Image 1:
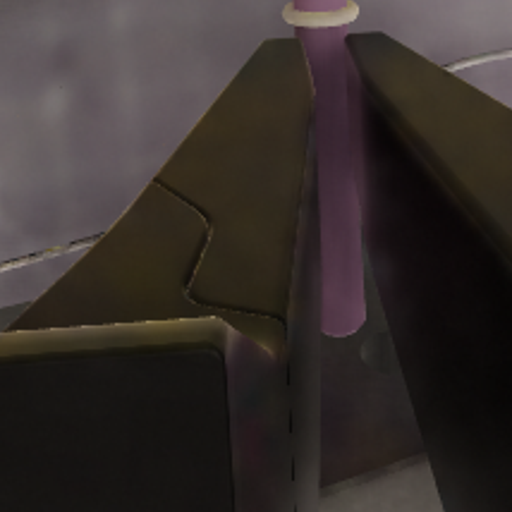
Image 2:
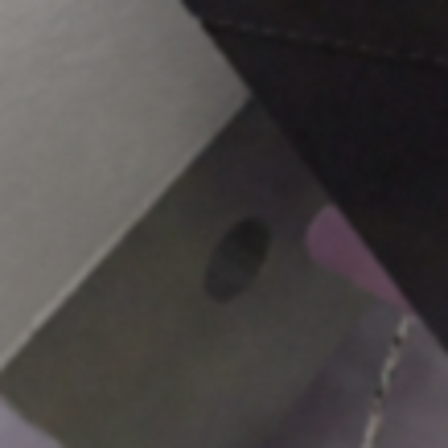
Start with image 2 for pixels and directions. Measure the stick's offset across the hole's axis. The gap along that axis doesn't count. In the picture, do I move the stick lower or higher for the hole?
Move it lower in the picture.
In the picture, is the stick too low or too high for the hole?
It's too high in the picture.
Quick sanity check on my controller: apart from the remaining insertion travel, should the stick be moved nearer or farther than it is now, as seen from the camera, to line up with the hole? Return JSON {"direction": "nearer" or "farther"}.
{"direction": "nearer"}
